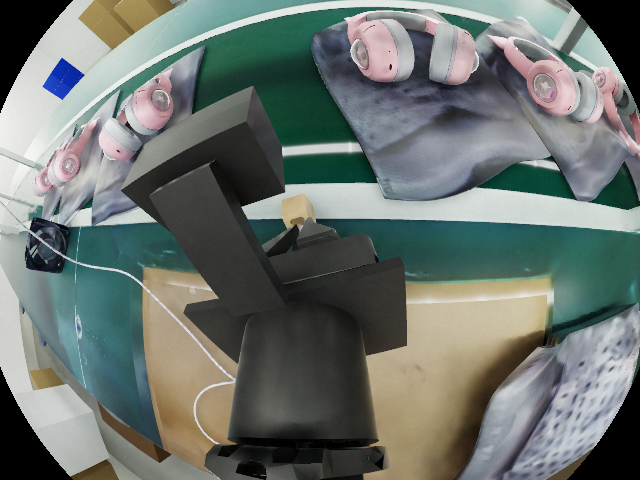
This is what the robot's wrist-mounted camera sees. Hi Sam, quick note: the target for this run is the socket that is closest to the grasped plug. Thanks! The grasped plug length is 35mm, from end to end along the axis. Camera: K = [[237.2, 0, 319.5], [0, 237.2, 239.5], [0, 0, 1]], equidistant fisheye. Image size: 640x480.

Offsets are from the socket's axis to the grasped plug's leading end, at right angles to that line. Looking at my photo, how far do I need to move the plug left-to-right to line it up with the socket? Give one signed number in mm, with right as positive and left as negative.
-6.9 mm
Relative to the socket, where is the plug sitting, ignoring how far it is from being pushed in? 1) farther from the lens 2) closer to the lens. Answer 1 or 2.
2
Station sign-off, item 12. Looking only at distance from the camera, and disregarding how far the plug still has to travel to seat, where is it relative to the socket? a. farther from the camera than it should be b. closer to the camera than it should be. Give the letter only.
b
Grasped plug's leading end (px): (305, 221)
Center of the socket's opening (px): (297, 221)
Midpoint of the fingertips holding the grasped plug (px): (304, 227)
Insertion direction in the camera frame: [-0.11, -0.70, 0.71]
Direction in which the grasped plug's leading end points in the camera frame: [-0.11, -0.76, 0.64]
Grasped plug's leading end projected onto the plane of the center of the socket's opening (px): (305, 218)
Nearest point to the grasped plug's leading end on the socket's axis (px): (297, 224)
